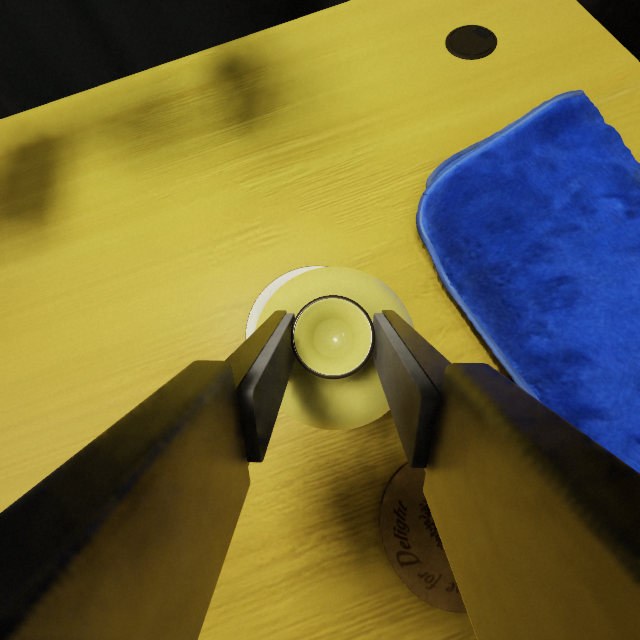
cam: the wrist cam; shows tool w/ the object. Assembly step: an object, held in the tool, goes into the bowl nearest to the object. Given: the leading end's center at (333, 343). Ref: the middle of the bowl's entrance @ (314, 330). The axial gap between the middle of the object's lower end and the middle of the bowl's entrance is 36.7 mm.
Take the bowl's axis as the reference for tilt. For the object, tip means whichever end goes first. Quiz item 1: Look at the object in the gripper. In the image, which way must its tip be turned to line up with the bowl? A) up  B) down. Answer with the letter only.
B
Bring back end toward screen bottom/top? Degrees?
Toward screen top, 3°
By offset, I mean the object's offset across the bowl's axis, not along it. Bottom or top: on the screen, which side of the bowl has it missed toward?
bottom
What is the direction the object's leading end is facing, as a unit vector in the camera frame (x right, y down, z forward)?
[0.06, 0.18, 0.98]
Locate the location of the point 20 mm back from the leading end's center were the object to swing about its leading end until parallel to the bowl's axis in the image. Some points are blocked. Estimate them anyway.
(332, 336)
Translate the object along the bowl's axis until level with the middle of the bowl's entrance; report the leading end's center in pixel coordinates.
(334, 351)
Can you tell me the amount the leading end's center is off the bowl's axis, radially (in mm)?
18.2
